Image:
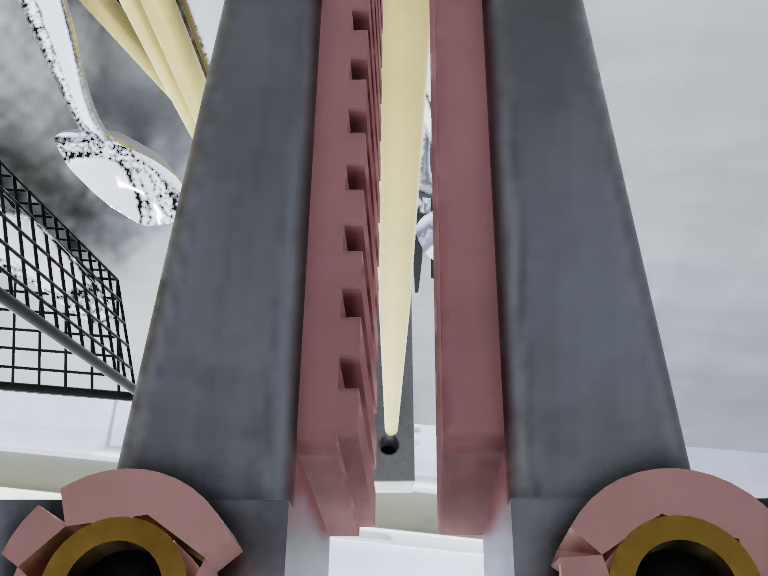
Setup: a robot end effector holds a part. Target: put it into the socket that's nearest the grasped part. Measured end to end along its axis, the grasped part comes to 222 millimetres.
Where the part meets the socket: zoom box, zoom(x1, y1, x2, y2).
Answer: zoom(340, 380, 440, 480)
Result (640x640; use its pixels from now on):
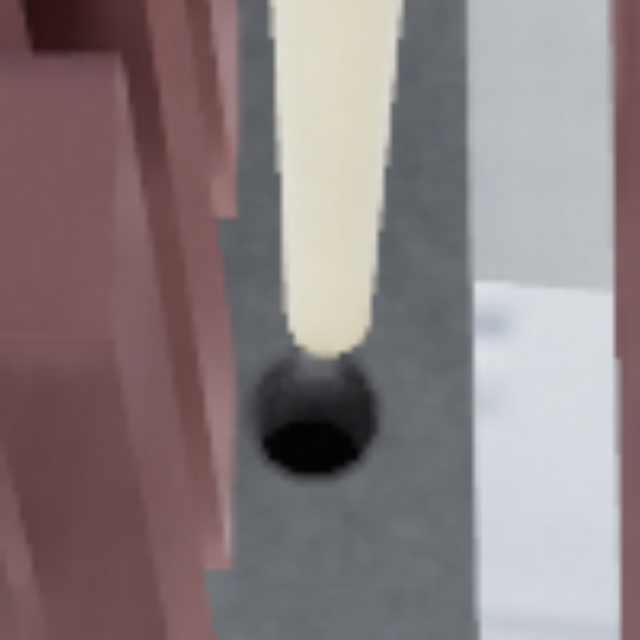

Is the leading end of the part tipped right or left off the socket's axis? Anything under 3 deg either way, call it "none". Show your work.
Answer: Leading end at [328, 319]
30 mm back along its center line: [331, 162]
If it were straight, that would be at [337, 197]
The difference has a component of 6.3 px left
At about 23.21 px/mm, that's 6.3 / 23.21 = 0.3 mm
Its back end leans asin(0.3 / 30) = 1° that way, so its leading end points right
Answer: none

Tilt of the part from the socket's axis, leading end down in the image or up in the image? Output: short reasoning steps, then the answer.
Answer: Leading end at [328, 319]
30 mm back along its center line: [331, 162]
If it were straight, that would be at [337, 197]
The difference has a component of 35.0 px up in the image
At about 22.96 px/mm, that's 35.0 / 22.96 = 1.5 mm
Its back end leans asin(1.5 / 30) = 3° that way, so its leading end points down in the image
Answer: down

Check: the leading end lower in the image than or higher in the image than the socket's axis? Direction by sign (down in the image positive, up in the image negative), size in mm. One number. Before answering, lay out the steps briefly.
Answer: Leading end at [328, 319], socket at [314, 413]
Gap along the axis ≈ 13.1 mm
Pushed straight in, it lands at [324, 365]
Its miss has a component of 47.8 px up in the image
Scale that way ≈ 20.05 px/mm
Offset = 47.8 / 20.05 = 2.4 mm
Answer: -2.4

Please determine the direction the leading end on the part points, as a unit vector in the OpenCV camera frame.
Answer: [0.00, 0.37, 0.93]
